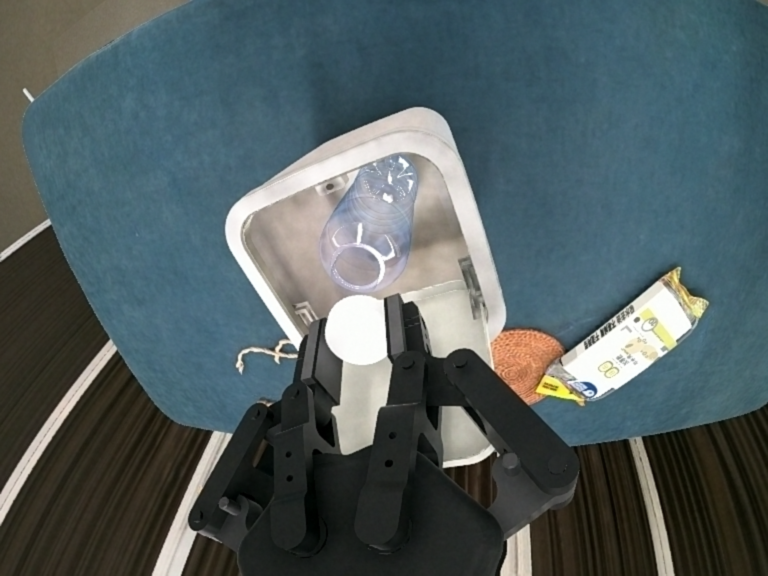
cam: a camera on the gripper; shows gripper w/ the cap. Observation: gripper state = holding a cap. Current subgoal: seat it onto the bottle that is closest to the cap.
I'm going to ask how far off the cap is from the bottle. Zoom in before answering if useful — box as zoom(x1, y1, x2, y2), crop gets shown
zoom(260, 200, 440, 380)
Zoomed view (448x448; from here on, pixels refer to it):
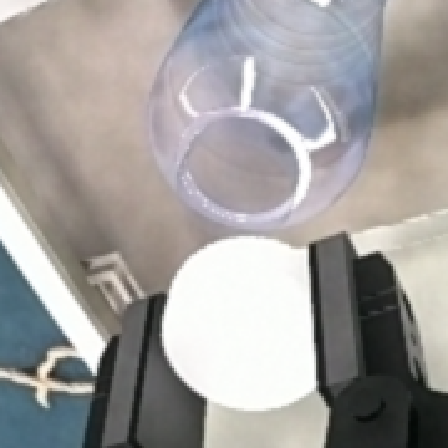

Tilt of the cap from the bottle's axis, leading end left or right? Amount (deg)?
2° left

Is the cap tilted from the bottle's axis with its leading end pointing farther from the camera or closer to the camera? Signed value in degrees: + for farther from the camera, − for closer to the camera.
9

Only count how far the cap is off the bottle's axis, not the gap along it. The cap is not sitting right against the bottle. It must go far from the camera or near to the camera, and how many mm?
Near to the camera, by 2.2 mm.

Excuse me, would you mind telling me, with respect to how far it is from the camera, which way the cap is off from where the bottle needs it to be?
Too far from the camera

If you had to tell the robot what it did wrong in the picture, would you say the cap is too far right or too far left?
I'd say it's too far right.

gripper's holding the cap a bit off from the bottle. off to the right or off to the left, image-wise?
to the right
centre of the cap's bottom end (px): (252, 310)
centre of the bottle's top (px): (242, 168)
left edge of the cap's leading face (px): (171, 286)
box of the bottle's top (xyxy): [175, 106, 311, 225]
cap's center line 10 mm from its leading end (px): (247, 341)
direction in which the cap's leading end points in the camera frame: [0.05, -0.45, 0.89]
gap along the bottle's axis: 41.0 mm
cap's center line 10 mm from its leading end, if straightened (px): (242, 347)
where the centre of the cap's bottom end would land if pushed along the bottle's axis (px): (285, 191)
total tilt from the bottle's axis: 9°
